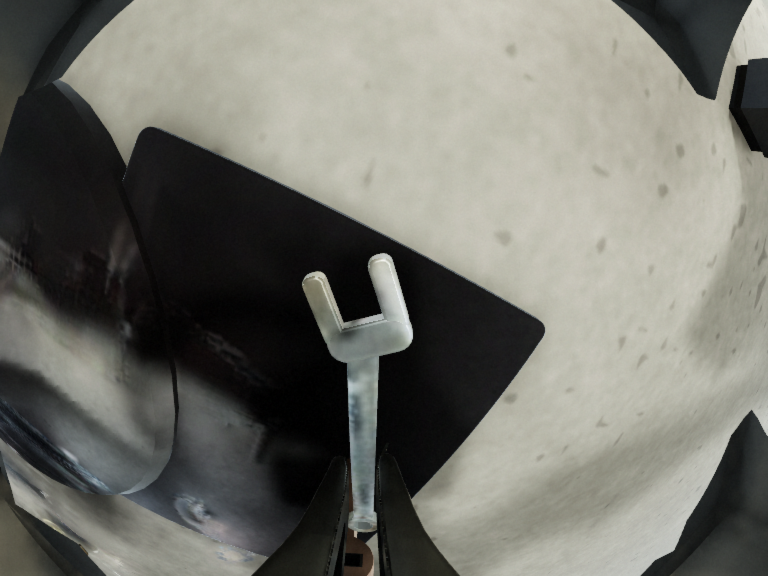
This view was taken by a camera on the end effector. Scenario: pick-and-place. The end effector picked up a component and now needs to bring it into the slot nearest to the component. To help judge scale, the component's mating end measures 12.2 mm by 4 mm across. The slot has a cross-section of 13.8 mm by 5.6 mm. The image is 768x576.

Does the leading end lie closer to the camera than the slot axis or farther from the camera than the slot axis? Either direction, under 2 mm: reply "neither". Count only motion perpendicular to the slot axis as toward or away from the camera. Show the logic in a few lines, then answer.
Leading end at [363, 527], slot at [342, 559]
Gap along the axis ≈ 11.3 mm
Pushed straight in, it lands at [363, 540]
Its miss has a component of 17.7 px farther from the camera
Scale that way ≈ 2.0 px/mm
Offset = 17.7 / 2.0 = 8.8 mm
Answer: Farther
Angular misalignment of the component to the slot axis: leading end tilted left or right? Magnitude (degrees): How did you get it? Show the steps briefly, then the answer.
Leading end at [363, 527]
50 mm back along its center line: [362, 454]
If it were straight, that would be at [363, 443]
The difference has a component of 1.9 px left
At about 3.42 px/mm, that's 1.9 / 3.42 = 0.6 mm
Its rear end leans asin(0.6 / 50) = 1° that way, so its leading end points right
Answer: Right, 1°
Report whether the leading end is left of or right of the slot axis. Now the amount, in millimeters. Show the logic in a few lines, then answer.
Leading end at [363, 527], slot at [342, 559]
Gap along the axis ≈ 11.3 mm
Pushed straight in, it lands at [363, 540]
Its miss has a component of 22.7 px right
Scale that way ≈ 2.47 px/mm
Offset = 22.7 / 2.47 = 9.2 mm
Answer: Right, 9.2 mm
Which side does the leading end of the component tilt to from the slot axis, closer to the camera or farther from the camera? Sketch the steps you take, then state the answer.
If it were straight, the component would be seen about 31° from end-on
It's seen about 26° from end-on
Its rear end leans 31 - 26 = 5° closer to the camera, so its leading end points farther from the camera
Answer: Farther
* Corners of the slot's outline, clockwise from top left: [325, 552], [360, 554], [359, 566], [324, 563]
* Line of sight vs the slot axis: 26°
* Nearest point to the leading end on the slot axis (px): [340, 547]
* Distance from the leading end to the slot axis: 12.8 mm
